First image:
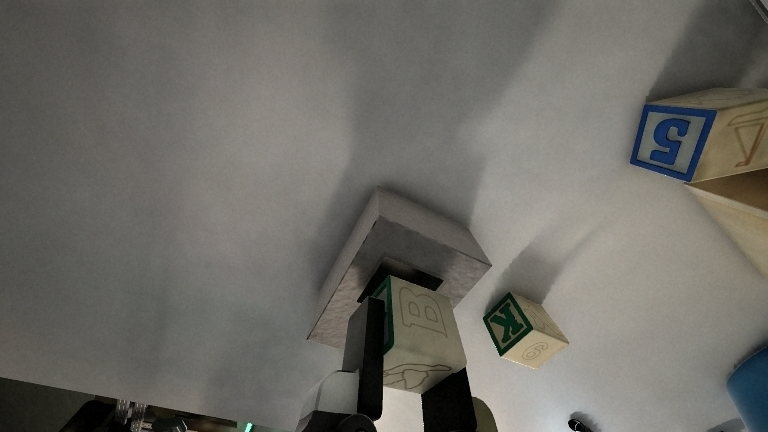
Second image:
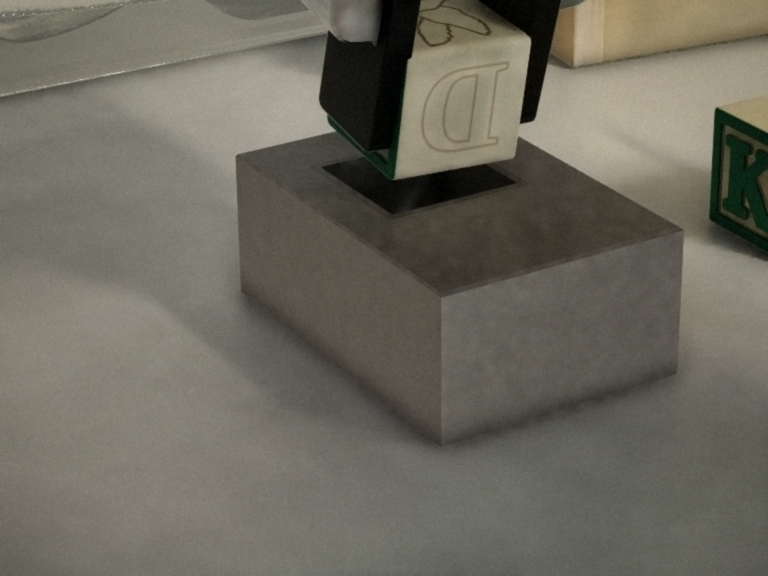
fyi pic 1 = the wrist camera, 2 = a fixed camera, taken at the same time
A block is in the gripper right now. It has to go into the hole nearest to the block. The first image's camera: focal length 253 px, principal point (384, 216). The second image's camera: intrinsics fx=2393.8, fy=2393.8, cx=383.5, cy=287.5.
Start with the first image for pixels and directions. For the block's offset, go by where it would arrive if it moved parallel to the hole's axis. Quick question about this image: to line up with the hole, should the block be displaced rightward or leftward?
It should be displaced leftward.

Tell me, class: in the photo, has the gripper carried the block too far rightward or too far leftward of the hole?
It has carried it too far rightward.

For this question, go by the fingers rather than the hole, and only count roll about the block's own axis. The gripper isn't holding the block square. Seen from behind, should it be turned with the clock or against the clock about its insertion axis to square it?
It should be turned against the clock.

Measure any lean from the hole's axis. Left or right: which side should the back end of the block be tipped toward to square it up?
Right

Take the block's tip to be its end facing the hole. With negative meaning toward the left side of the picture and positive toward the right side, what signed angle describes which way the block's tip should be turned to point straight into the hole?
-1.5°

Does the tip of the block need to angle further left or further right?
Further left

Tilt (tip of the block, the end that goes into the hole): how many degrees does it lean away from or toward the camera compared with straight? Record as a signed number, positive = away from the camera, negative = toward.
-7.4°

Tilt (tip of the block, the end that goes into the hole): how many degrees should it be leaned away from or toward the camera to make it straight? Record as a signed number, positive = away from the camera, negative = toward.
7.4°

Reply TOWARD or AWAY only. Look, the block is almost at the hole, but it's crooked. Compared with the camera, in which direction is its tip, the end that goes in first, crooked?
TOWARD
